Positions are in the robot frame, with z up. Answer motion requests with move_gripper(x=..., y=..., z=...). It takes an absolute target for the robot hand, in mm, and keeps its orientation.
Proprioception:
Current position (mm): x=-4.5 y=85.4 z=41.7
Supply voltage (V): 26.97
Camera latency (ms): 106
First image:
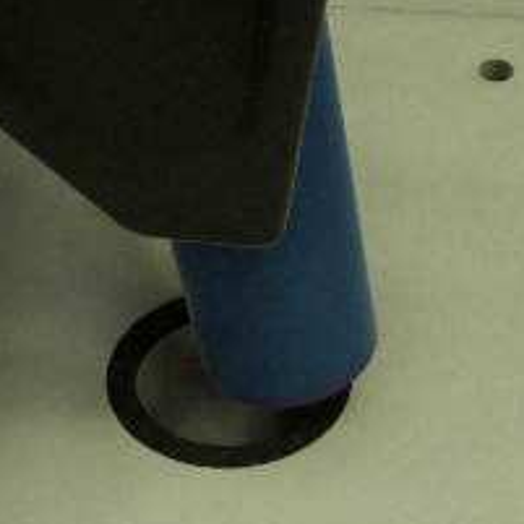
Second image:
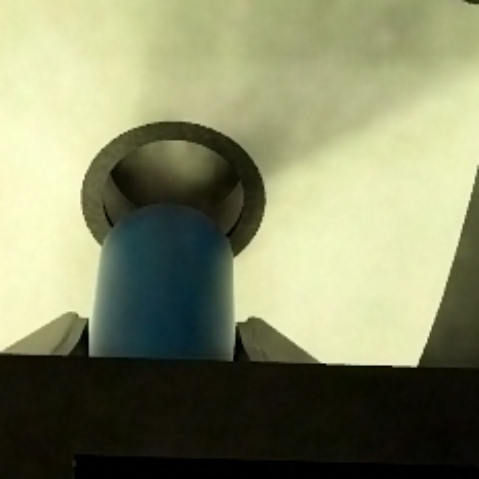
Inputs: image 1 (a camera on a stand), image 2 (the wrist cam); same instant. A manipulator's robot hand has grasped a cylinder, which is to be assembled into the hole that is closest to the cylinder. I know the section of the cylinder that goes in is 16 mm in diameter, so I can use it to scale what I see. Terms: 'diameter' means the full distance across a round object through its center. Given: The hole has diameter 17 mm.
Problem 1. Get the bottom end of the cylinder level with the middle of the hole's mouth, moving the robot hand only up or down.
move_gripper(x=-4.5, y=85.4, z=37.5)

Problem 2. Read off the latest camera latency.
106 ms

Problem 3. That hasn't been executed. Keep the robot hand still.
move_gripper(x=-4.5, y=85.4, z=41.7)
